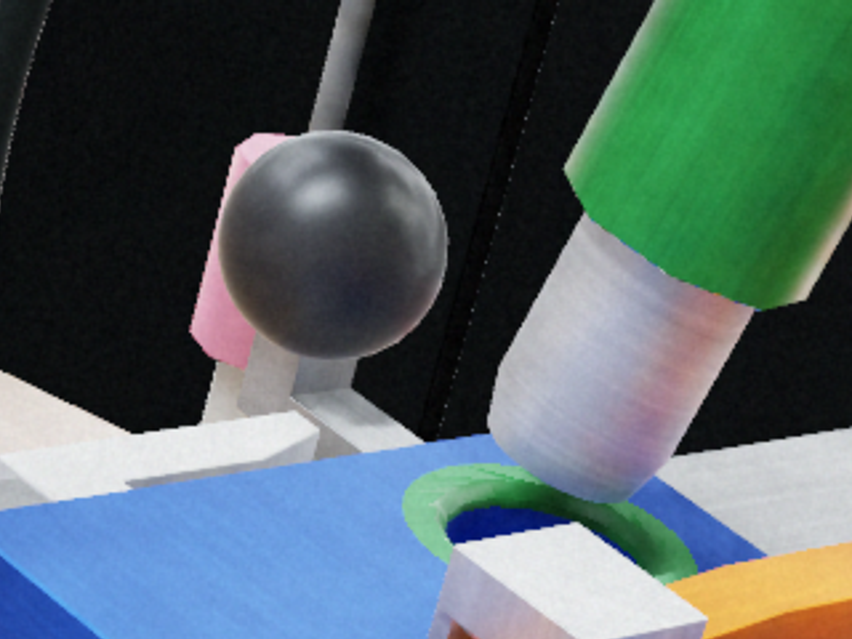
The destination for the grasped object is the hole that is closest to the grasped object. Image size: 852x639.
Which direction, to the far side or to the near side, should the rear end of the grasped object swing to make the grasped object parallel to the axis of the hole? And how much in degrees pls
Near side, 3 degrees

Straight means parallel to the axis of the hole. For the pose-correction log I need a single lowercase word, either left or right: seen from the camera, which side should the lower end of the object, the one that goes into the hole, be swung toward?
right

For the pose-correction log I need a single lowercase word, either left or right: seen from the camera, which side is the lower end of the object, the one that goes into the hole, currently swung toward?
left

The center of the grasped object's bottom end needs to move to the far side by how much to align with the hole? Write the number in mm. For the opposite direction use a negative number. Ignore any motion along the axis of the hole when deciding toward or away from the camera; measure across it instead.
-3

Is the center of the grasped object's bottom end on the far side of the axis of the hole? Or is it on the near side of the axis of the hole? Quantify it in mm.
Far side, 3 mm
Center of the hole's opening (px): (550, 538)
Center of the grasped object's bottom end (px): (558, 458)
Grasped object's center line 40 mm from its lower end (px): (773, 75)
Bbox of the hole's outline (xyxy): [442, 483, 658, 594]
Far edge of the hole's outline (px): (563, 492)
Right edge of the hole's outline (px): (659, 570)
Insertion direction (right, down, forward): [-0.28, 0.86, 0.43]
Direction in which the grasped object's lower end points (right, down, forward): [-0.48, 0.80, 0.36]
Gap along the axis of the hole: 6 mm
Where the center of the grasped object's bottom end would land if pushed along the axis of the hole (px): (541, 518)
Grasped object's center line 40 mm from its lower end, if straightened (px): (679, 45)
